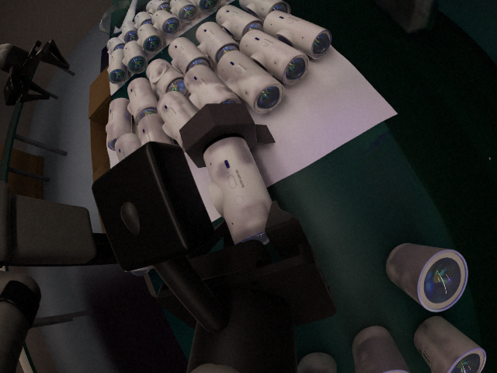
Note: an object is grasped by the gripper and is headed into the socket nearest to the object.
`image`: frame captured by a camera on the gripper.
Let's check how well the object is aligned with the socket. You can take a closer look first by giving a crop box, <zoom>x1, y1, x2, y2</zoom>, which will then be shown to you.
<zoom>100, 110, 290, 300</zoom>
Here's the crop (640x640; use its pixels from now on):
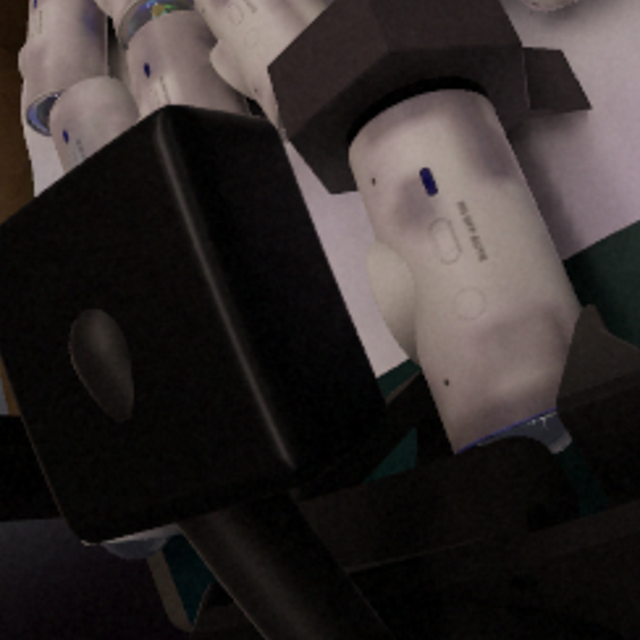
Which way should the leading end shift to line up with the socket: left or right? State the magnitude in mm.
Right, 0.3 mm
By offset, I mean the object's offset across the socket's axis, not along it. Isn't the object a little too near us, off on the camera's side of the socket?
Yes
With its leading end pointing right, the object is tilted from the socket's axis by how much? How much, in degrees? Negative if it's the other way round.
1
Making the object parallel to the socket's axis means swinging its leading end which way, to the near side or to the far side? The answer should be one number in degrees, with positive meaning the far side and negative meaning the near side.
1
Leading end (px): (420, 133)
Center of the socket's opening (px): (418, 125)
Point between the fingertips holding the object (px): (512, 356)
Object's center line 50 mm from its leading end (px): (477, 276)
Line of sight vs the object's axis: 62°
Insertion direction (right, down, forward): [-0.37, -0.87, 0.32]
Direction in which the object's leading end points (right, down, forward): [-0.36, -0.88, 0.30]
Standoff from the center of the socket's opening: 5.7 mm
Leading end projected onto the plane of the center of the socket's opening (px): (415, 119)
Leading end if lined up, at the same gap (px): (424, 139)
